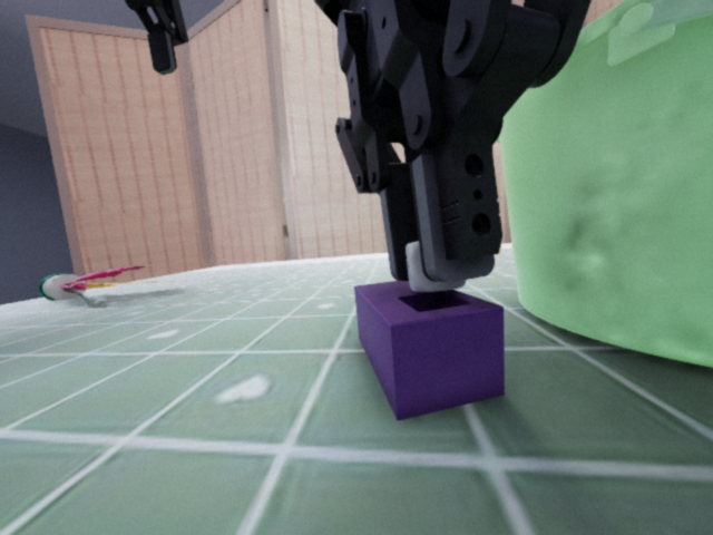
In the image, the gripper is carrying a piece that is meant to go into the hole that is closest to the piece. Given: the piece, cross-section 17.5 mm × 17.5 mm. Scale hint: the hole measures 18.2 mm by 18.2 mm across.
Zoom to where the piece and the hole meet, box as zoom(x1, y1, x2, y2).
zoom(380, 240, 520, 380)
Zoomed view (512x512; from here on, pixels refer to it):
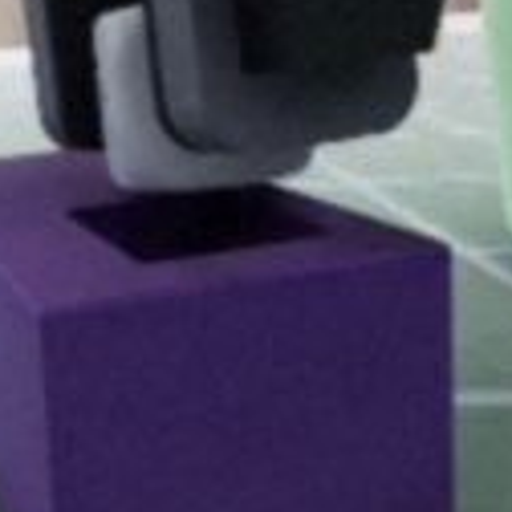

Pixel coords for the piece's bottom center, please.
[205, 179]

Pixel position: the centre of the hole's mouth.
[188, 221]

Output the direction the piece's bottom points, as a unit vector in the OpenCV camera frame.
[0.12, 0.99, -0.01]

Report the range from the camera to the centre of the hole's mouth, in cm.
8.1 cm

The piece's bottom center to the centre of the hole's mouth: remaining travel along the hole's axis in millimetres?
2 mm

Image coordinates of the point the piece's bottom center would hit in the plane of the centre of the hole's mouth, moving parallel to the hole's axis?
[206, 203]

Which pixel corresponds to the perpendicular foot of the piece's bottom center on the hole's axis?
[186, 196]

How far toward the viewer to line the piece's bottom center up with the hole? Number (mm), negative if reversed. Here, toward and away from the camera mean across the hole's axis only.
6

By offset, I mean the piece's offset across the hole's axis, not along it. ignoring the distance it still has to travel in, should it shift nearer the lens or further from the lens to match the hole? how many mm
nearer the lens, 6 mm

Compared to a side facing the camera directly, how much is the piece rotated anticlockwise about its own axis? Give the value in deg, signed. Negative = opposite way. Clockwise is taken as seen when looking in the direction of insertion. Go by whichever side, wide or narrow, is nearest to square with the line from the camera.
12

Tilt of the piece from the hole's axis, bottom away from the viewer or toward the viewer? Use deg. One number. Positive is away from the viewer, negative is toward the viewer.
-7

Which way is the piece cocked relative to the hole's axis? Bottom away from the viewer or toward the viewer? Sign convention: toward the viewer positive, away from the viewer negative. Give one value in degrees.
7

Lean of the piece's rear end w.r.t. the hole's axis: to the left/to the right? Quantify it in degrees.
left, 4 degrees

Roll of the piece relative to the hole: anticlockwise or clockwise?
clockwise
